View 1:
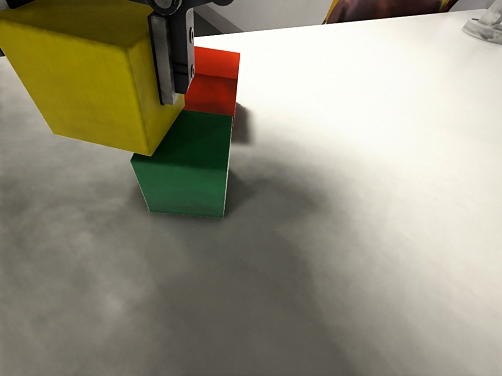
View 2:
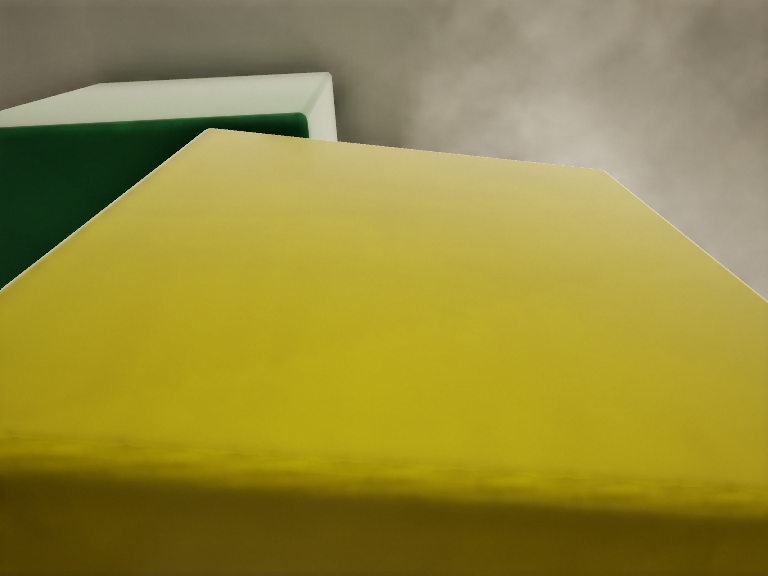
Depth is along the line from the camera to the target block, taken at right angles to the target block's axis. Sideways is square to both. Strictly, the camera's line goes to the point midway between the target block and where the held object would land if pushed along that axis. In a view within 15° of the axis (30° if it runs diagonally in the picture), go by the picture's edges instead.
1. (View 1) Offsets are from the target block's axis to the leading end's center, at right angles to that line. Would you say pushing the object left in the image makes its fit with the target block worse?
Yes
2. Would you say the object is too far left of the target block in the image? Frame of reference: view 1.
Yes
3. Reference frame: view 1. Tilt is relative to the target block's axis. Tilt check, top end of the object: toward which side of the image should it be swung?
Left
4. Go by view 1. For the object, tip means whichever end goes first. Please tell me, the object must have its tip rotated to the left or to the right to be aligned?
To the right.
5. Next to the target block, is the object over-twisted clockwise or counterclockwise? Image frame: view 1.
clockwise
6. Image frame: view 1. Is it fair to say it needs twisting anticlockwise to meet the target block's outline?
Yes
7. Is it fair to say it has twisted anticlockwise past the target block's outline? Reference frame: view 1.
No
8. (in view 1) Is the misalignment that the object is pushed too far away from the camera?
Yes
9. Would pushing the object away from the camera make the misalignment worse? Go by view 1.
Yes
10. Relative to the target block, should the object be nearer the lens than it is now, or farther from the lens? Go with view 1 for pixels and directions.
Nearer
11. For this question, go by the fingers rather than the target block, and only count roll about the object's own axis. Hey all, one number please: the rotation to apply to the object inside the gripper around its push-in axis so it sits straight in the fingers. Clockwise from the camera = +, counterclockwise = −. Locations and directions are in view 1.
-7.6°
